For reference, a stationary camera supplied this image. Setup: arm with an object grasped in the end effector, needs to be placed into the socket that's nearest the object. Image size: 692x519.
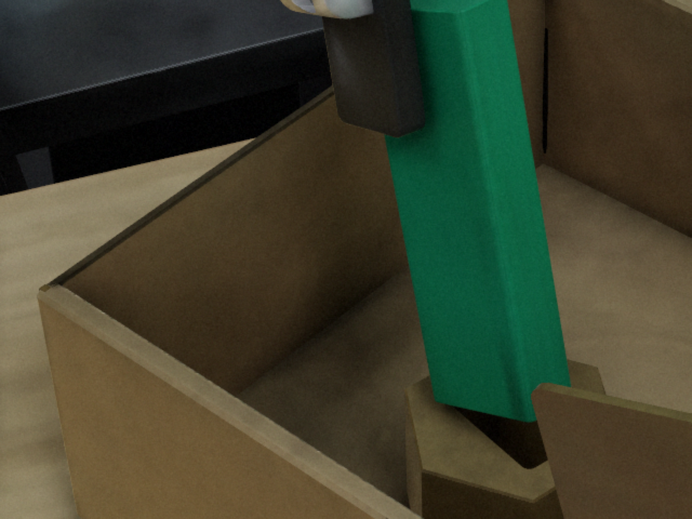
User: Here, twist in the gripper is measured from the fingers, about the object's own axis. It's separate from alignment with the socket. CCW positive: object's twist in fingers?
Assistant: +10°
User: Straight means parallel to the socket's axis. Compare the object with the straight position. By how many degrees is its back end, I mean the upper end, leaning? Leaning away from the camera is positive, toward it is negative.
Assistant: +20°
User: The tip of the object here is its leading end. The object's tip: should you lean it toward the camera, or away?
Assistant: away
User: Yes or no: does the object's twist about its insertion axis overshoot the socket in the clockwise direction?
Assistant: No
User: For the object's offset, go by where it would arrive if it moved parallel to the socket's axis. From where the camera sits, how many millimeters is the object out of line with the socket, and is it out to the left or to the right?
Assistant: 1.9 mm, to the left
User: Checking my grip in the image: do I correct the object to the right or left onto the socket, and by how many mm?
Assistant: Right, 1.9 mm
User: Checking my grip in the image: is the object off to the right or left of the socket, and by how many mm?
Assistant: Left, 1.9 mm
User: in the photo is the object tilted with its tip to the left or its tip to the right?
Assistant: right
